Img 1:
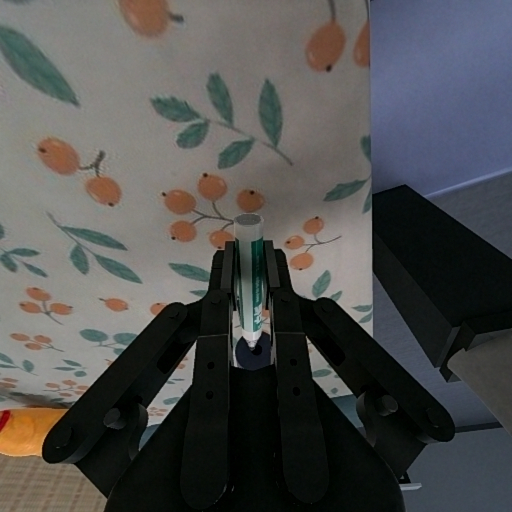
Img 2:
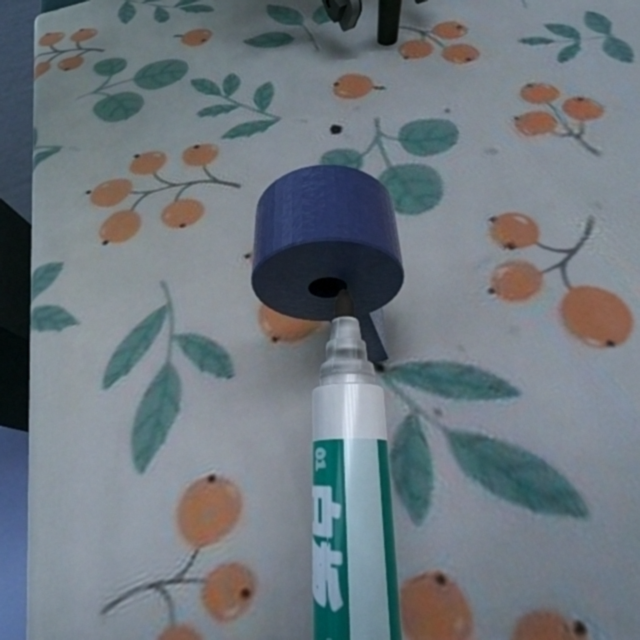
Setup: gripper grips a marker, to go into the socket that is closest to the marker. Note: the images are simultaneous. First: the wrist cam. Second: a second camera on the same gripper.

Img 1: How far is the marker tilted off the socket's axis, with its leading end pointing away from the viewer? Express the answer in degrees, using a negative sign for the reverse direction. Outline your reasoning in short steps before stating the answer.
If it were straight, the marker would be seen about 27° from end-on
It's seen about 31° from end-on
Its back end leans 31 - 27 = 4° away from the viewer, so its leading end points toward the viewer
Final answer: -4
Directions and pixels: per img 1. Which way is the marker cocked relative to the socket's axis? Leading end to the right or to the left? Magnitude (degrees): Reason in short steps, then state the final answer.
Leading end at [252, 349]
50 mm back along its center line: [251, 312]
If it were straight, that would be at [249, 316]
The difference has a component of 1.5 px to the right
At about 1.33 px/mm, that's 1.5 / 1.33 = 1.1 mm
Its back end leans asin(1.1 / 50) = 1° that way, so its leading end points to the left
Final answer: 1 deg left
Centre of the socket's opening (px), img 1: [256, 349]
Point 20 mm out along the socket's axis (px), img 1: [256, 338]
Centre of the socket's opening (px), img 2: [327, 288]
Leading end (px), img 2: [343, 290]
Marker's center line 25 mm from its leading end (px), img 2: [347, 387]
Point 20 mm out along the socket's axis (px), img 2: [330, 361]
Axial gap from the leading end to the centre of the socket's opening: 1.0 mm
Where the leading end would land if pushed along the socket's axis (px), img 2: [343, 287]
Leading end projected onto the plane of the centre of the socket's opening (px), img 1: [252, 349]
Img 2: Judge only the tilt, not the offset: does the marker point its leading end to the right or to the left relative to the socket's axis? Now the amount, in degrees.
1 deg right
